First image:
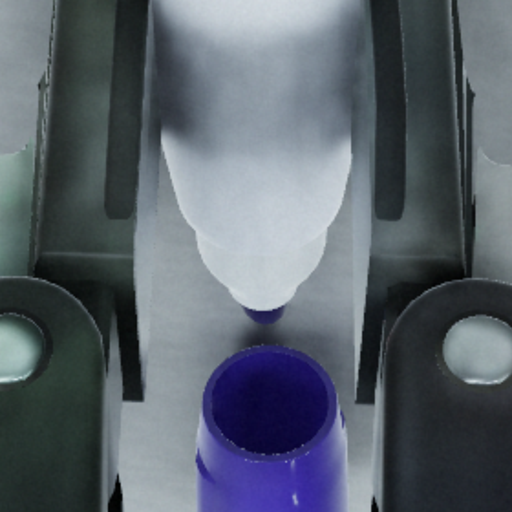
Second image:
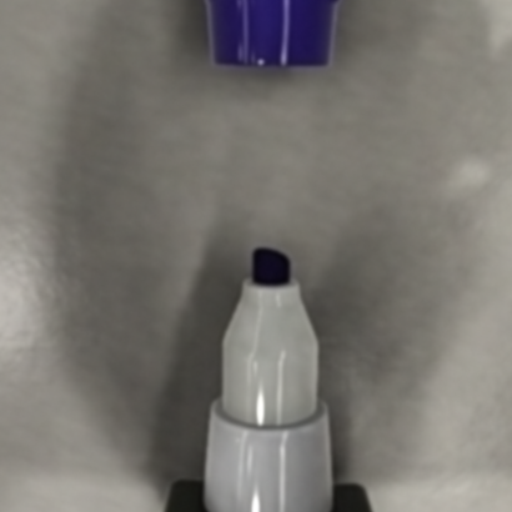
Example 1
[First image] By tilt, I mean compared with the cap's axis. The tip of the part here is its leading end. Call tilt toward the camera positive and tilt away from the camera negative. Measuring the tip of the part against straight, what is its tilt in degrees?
-4°
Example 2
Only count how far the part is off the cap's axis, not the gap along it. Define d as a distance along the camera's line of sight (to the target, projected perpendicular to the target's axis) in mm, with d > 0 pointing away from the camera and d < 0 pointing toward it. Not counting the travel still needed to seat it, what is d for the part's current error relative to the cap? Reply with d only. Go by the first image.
-3
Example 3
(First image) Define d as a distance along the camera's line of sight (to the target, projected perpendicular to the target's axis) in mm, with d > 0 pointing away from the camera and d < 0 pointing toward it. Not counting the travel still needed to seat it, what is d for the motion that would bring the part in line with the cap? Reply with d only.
3
